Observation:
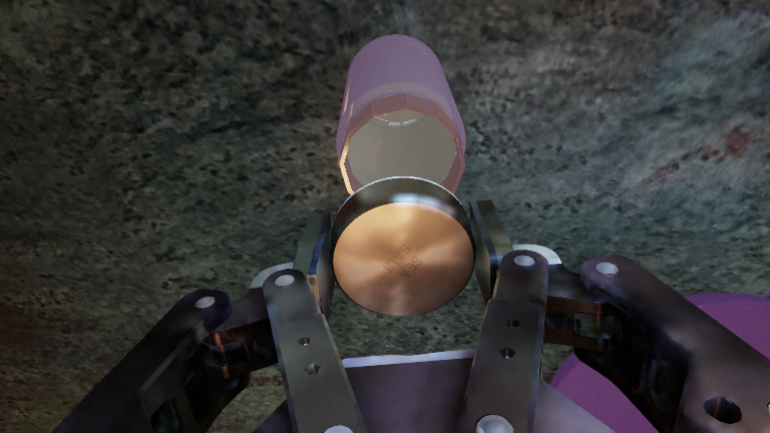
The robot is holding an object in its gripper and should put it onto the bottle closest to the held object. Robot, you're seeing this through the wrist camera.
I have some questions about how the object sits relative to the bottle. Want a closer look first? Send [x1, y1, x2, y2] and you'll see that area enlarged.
[150, 0, 570, 420]
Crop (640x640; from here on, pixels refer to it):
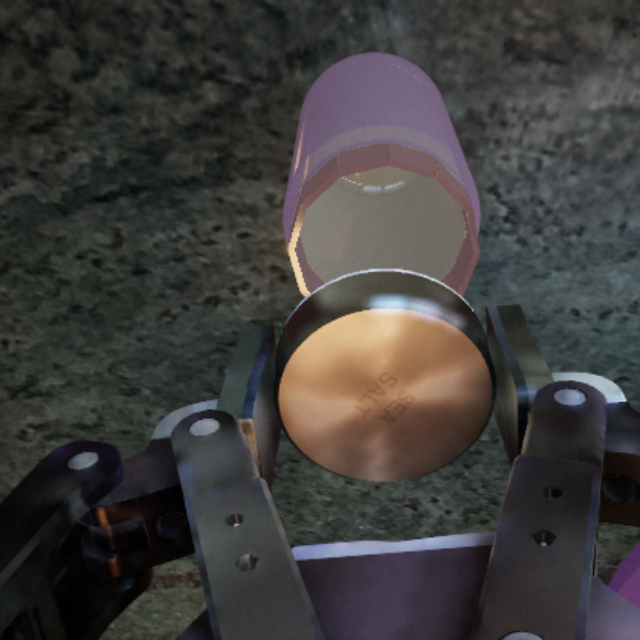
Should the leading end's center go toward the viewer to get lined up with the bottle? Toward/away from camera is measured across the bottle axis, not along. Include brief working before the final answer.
Leading end at [381, 361], bottle at [384, 251]
Gap along the axis ≈ 3.7 mm
Pushed straight on, it lands at [381, 352]
Its miss has a component of 100.4 px away from the viewer
Scale that way ≈ 4.23 px/mm
Offset = 100.4 / 4.23 = 23.7 mm
Answer: Yes
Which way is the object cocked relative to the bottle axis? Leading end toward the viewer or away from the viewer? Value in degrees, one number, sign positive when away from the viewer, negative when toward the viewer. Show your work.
Leading end at [381, 361]
10 mm back along its center line: [384, 389]
If it were straight, that would be at [383, 387]
The difference has a component of 1.3 px away from the viewer
At about 4.13 px/mm, that's 1.3 / 4.13 = 0.3 mm
Its back end leans asin(0.3 / 10) = 2° that way, so its leading end points toward the viewer
Answer: -2
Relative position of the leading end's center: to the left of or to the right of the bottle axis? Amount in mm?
2.2 mm left
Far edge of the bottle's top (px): [390, 333]
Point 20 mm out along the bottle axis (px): [388, 297]
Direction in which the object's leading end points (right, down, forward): [-0.03, -0.52, 0.85]
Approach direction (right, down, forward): [-0.01, -0.50, 0.87]
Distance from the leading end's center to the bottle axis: 23.8 mm
